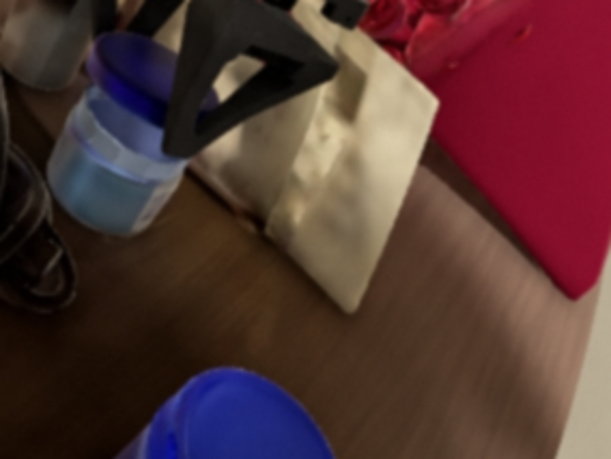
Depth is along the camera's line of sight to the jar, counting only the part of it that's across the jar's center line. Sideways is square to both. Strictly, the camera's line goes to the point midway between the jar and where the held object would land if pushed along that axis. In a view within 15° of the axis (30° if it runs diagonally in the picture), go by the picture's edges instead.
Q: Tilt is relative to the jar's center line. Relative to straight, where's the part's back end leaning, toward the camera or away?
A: It's leaning away from the camera.

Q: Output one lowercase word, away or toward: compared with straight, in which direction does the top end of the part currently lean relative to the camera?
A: away

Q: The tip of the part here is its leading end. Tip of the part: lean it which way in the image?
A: Left

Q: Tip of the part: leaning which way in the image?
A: Right

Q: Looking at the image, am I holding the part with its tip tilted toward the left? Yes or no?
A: No

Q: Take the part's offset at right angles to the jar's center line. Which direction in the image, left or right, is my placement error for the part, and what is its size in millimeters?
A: Left, 2.1 mm

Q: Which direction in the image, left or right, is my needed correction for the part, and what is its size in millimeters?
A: Right, 2.1 mm

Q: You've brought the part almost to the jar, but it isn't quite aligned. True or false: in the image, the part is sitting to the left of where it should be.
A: True

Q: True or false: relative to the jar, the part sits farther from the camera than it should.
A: False

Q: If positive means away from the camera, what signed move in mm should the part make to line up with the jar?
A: +2.9 mm
